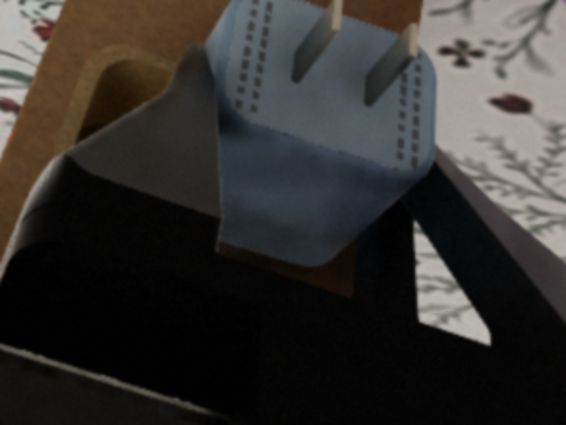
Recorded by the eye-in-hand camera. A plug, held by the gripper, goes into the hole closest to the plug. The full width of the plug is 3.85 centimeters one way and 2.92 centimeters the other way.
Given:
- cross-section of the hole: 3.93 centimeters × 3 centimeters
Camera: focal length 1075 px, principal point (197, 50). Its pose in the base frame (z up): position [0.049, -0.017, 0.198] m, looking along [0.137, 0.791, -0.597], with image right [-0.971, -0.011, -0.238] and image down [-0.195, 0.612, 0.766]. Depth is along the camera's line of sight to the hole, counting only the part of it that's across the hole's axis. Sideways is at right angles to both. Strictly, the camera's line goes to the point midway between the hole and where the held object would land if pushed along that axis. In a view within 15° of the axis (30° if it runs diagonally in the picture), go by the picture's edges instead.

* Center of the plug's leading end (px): (248, 181)

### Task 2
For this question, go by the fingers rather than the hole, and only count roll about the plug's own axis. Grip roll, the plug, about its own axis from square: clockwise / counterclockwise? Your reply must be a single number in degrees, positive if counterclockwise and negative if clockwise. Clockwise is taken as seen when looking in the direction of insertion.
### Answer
2
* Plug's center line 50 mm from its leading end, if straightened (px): (359, 43)

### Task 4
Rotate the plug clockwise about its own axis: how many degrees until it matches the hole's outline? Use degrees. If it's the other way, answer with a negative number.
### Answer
5

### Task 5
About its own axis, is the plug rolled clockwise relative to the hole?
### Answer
No

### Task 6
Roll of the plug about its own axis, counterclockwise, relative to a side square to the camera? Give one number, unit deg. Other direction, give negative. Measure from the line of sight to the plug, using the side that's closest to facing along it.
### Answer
27

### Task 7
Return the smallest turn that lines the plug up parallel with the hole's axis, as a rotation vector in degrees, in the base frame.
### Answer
[0, 0, 1]

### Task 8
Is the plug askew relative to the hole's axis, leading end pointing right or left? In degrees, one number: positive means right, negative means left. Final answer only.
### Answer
0
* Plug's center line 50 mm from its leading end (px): (362, 42)

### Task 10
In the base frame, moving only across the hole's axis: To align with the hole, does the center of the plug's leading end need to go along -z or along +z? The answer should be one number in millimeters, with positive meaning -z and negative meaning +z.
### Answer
2.5
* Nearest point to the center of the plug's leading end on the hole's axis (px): (184, 144)
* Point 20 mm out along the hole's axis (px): (216, 94)
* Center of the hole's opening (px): (183, 145)

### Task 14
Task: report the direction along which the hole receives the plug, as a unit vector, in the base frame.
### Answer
[0.30, 0.95, 0.00]

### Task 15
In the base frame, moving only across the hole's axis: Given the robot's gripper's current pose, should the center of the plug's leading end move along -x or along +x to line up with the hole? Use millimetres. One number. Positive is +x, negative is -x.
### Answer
13.3
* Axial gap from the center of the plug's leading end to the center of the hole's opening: 0.4 mm
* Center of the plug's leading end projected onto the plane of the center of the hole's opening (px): (247, 182)
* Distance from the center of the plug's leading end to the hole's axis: 14.2 mm
